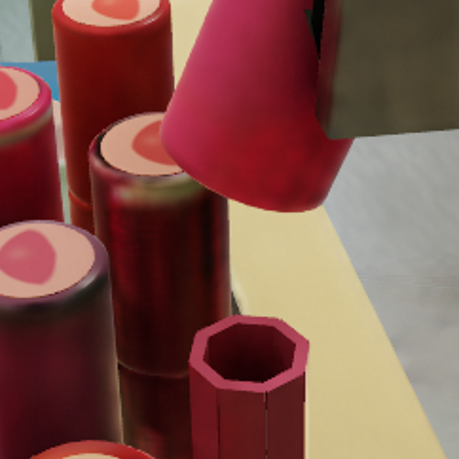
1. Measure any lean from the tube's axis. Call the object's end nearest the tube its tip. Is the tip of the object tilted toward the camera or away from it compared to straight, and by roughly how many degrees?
Toward the camera, 7°
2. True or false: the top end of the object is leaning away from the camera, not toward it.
True
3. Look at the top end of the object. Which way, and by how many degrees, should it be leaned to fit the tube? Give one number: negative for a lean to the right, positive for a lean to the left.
+23°
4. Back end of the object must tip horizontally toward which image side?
Left
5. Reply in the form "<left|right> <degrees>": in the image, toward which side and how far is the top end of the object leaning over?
right 23
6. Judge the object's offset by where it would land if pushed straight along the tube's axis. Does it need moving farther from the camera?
Yes.
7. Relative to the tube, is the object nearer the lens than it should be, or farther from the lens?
Nearer
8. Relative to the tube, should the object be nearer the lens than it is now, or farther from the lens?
Farther
